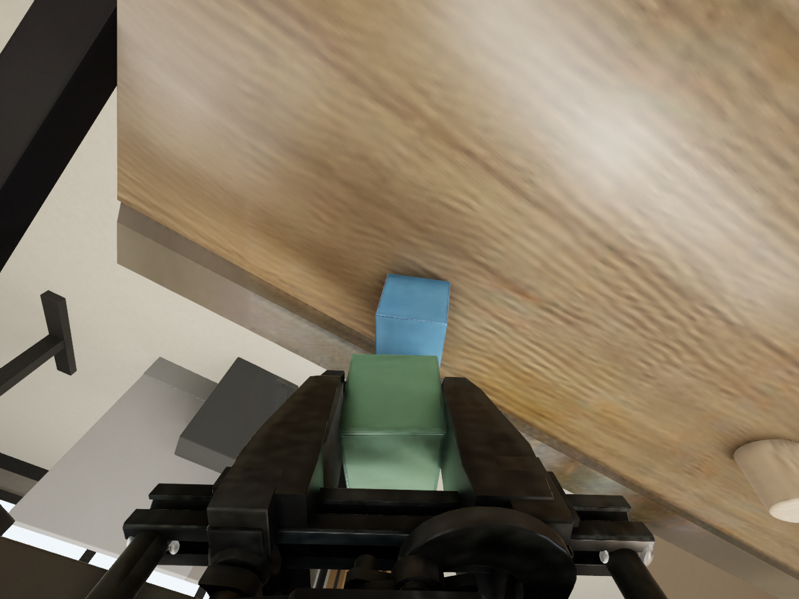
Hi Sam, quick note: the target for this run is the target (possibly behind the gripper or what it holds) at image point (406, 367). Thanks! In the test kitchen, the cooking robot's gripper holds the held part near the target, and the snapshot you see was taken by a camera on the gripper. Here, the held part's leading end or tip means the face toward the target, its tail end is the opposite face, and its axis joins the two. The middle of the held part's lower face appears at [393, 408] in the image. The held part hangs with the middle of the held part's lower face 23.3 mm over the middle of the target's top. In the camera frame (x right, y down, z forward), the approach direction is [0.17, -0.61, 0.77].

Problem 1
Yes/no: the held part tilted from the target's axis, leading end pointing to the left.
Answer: yes
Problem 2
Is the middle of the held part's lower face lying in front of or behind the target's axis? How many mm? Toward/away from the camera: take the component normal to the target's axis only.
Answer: in front, 2 mm
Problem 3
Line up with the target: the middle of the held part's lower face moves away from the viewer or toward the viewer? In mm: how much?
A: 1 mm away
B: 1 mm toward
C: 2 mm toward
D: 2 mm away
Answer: D
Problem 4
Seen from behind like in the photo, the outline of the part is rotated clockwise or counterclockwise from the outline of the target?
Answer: counterclockwise
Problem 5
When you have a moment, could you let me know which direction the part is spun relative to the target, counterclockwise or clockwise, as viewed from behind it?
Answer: Counterclockwise
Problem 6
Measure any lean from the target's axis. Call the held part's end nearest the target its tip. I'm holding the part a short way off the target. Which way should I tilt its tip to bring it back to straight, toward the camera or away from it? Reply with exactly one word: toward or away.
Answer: toward
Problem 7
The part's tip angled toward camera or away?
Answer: away
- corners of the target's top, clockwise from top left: [374, 313], [448, 324], [432, 410], [375, 400]
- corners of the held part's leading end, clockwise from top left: [350, 353], [438, 354], [426, 450], [360, 449]
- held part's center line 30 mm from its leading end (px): [392, 487]
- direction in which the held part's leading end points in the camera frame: [0.01, -0.58, 0.81]
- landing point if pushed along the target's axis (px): [403, 363]
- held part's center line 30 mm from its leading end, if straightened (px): [377, 488]
